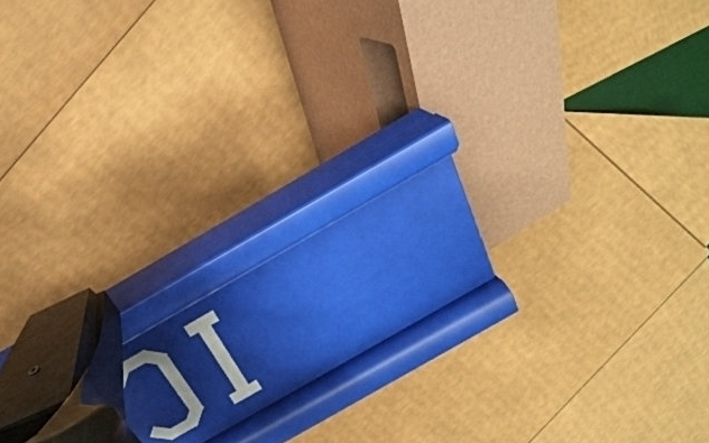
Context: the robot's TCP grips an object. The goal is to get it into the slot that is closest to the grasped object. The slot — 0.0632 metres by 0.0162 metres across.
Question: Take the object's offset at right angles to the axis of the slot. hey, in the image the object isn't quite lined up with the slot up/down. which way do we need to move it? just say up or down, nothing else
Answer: up
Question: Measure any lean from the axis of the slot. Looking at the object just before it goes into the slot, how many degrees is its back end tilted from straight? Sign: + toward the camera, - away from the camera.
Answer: -11°
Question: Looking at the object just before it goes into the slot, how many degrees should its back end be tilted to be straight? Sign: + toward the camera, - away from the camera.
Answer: +11°
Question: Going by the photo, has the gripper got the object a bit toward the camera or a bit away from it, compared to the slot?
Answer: A bit toward the camera, 21.0 mm.
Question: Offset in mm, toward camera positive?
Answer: 21.0 mm
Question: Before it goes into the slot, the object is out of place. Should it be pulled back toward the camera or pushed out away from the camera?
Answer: Pushed out
